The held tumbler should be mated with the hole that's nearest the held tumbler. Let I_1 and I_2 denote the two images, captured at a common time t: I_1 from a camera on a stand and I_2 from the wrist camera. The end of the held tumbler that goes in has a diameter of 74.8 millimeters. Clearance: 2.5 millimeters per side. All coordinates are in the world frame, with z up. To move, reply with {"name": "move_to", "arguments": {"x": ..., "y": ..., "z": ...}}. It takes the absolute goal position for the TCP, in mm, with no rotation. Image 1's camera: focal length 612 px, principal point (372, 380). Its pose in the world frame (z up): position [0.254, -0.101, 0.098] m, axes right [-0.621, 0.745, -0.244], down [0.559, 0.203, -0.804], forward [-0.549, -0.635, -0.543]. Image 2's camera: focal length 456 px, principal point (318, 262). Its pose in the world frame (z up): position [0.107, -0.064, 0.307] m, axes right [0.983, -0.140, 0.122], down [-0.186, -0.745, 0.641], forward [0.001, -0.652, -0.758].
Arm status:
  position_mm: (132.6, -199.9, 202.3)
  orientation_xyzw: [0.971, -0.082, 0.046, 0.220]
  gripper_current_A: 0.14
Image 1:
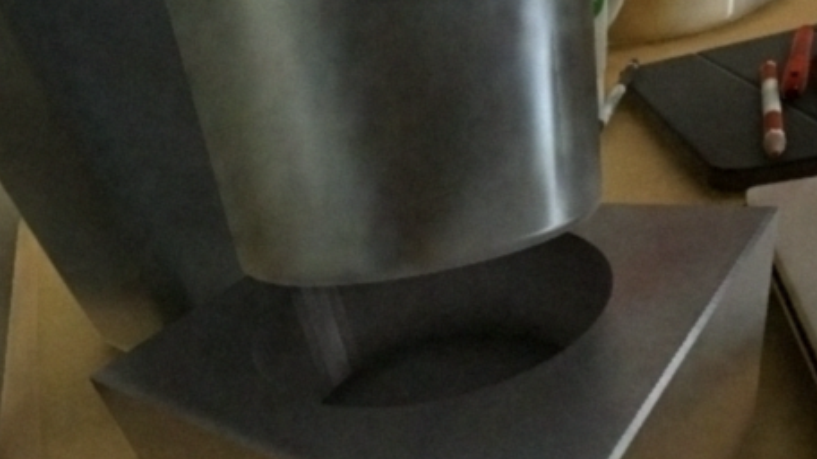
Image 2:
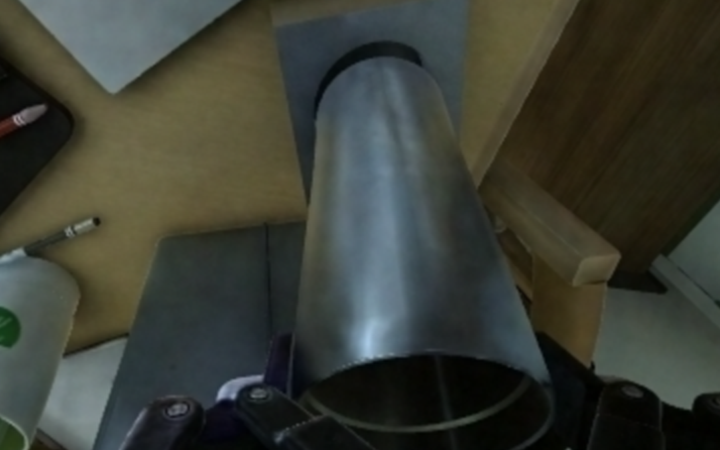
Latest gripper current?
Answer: 0.14 A
